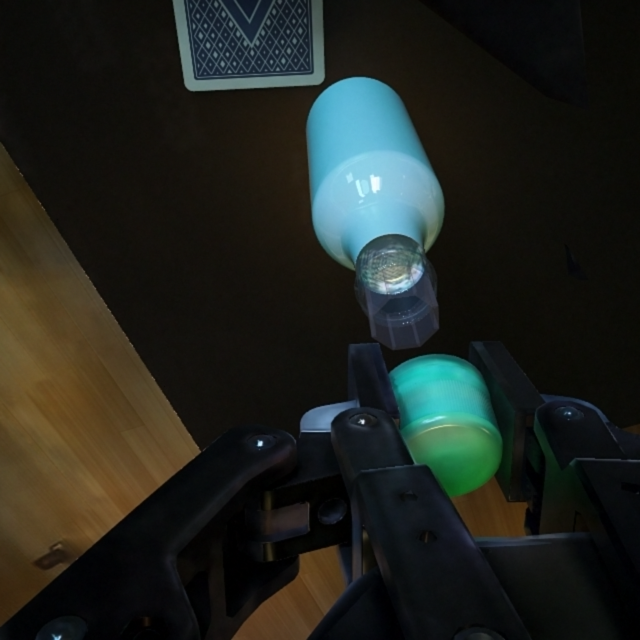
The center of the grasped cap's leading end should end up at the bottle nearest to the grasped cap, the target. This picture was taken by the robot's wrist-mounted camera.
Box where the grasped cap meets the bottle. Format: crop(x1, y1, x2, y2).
crop(260, 190, 560, 490)
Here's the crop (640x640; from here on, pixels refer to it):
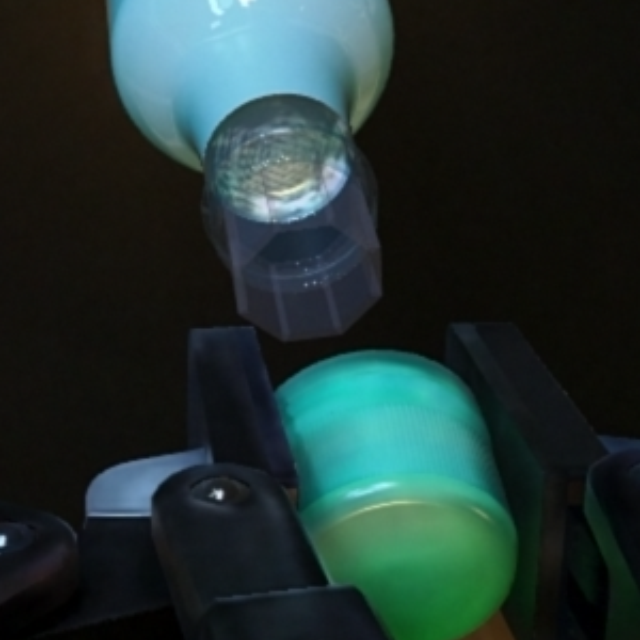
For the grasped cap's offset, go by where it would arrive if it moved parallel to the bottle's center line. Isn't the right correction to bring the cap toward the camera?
No
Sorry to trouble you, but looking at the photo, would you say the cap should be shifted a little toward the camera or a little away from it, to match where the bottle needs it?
away
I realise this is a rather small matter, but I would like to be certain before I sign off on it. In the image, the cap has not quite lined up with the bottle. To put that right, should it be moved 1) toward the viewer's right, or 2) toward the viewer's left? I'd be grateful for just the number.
2
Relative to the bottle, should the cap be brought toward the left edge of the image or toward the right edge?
It should be brought toward the left edge.
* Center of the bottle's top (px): [308, 280]
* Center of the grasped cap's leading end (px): [365, 441]
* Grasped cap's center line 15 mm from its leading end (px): [388, 539]
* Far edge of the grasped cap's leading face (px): [385, 523]
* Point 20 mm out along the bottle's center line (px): [331, 375]
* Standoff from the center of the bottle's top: 38.3 mm
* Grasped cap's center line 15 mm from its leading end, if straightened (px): [390, 540]
